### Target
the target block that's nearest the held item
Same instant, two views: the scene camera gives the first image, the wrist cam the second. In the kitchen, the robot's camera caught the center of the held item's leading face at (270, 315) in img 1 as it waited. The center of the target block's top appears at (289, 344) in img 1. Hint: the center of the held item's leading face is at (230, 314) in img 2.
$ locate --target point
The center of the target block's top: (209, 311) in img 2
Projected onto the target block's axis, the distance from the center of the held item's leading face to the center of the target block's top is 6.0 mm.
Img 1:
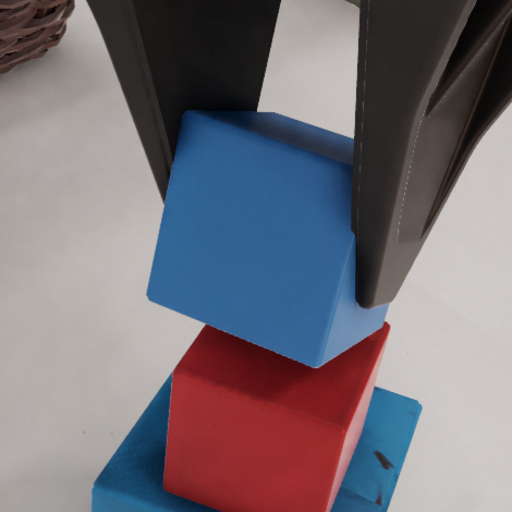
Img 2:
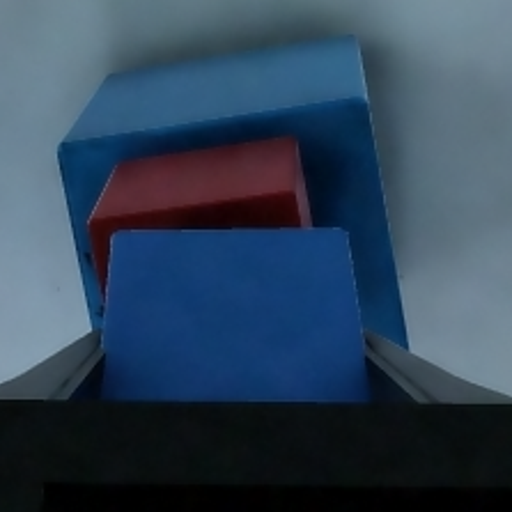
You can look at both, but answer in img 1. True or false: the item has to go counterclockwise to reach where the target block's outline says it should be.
True.
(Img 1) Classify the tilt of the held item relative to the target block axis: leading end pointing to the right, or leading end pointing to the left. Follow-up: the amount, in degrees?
left, 4 degrees
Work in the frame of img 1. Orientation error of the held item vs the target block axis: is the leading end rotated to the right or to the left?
left
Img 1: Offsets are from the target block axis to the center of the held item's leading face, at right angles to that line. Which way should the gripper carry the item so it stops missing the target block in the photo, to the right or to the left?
It should carry it to the right.
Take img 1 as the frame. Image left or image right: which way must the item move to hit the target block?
Image right
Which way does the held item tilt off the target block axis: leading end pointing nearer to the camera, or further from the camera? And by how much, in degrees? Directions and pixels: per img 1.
nearer, 20 degrees
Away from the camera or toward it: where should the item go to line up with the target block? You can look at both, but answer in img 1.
Away from it
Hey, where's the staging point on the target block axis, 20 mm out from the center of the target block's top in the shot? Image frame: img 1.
(309, 245)
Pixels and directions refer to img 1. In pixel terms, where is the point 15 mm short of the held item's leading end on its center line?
(293, 226)
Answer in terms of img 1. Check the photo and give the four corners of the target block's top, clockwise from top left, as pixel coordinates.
(240, 270), (393, 321), (346, 433), (169, 370)
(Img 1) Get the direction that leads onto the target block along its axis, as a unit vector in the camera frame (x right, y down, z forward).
[-0.20, 0.75, 0.63]
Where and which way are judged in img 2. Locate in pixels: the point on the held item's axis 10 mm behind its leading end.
(231, 372)
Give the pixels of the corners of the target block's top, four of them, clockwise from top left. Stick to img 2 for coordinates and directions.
(84, 220), (296, 190), (334, 402), (126, 428)
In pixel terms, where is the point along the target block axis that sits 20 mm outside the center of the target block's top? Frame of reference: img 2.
(196, 380)
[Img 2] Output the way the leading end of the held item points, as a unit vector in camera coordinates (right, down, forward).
[0.03, -0.47, 0.88]
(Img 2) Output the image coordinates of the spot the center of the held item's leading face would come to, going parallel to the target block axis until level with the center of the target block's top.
(233, 296)
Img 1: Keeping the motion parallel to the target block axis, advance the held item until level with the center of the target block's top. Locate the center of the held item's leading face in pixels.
(265, 343)
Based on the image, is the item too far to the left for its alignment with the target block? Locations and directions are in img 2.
No
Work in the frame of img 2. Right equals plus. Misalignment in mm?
2.8 mm
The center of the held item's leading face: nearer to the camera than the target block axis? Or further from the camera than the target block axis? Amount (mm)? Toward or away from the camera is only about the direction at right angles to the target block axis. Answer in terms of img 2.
nearer, 2.8 mm
